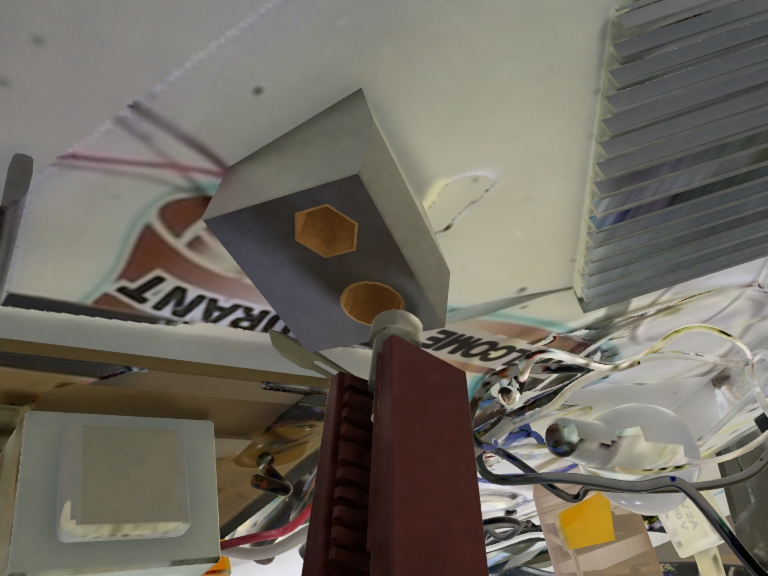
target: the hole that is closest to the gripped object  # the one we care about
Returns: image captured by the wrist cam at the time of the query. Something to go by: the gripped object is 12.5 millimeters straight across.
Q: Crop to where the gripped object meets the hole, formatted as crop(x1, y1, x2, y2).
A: crop(300, 220, 480, 400)
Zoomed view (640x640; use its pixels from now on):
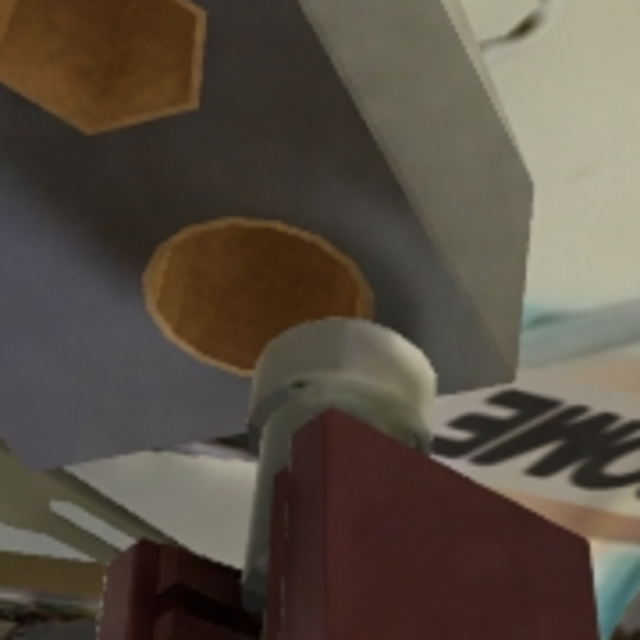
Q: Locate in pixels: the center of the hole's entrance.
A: x=258, y=301
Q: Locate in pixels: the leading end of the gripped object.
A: x=346, y=369
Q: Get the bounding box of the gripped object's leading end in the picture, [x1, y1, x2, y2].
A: [257, 307, 436, 427]
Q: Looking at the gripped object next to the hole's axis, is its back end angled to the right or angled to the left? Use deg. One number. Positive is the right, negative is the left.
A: 2
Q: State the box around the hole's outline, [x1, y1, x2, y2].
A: [153, 225, 364, 372]
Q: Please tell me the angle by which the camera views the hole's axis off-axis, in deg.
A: 48
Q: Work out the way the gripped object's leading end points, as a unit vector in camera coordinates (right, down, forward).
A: [0.10, -0.71, 0.70]
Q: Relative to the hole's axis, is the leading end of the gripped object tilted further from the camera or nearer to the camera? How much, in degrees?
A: 1° further
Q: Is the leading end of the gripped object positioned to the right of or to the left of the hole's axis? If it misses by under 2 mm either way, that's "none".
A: Right
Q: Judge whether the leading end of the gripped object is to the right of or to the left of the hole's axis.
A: Right
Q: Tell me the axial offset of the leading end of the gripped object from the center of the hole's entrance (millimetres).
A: 3
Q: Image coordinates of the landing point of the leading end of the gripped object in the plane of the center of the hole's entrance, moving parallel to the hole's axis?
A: x=351, y=339
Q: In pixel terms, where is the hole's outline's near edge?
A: x=270, y=227
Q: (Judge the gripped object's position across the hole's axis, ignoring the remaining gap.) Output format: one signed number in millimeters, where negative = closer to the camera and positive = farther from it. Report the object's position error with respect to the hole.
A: 2
